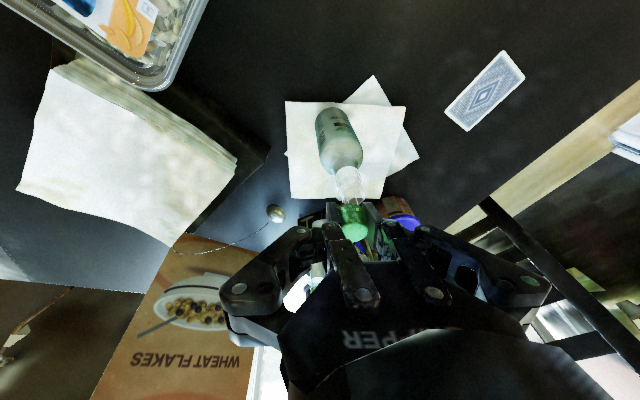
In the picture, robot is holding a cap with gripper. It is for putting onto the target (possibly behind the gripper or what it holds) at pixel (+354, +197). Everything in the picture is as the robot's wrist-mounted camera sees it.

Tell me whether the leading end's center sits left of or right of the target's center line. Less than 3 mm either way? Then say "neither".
left

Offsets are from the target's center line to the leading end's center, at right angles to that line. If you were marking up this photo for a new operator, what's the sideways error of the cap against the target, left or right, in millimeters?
Left, 8.2 mm

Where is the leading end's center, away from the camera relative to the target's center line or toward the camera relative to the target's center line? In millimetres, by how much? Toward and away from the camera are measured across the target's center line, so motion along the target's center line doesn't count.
2.0 mm away

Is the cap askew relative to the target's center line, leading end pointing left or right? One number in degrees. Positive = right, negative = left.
+1

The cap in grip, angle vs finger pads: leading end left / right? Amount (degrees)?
1 degree left

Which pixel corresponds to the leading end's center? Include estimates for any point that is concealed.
[348, 214]

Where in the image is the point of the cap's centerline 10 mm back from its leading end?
[350, 223]

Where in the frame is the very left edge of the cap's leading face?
[333, 218]

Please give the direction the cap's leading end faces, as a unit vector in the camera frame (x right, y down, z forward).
[-0.06, -0.66, 0.75]

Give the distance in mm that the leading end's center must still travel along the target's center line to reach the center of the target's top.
15.1 mm

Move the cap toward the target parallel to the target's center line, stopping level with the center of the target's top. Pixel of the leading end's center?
[345, 201]

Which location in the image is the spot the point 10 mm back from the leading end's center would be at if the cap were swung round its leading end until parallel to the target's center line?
[350, 223]
